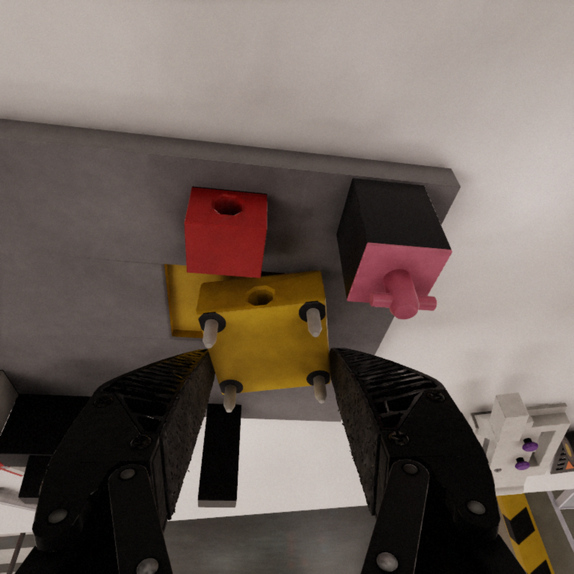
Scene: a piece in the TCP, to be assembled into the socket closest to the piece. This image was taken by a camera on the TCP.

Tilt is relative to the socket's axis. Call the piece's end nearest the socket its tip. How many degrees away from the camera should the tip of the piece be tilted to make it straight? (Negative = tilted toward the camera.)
-9°
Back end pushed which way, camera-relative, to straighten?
Away from the camera.
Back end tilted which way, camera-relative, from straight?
Toward the camera.
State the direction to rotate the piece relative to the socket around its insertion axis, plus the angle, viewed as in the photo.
clockwise, 13°
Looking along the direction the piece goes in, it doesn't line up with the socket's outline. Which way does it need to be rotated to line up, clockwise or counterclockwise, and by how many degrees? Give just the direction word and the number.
clockwise 13
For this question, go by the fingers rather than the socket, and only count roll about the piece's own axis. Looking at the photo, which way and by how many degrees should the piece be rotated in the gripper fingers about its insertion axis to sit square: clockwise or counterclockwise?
clockwise, 7°
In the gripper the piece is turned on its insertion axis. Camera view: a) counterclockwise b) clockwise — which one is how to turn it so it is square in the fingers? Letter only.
b
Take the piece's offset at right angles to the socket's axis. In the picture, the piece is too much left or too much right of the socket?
Too much right
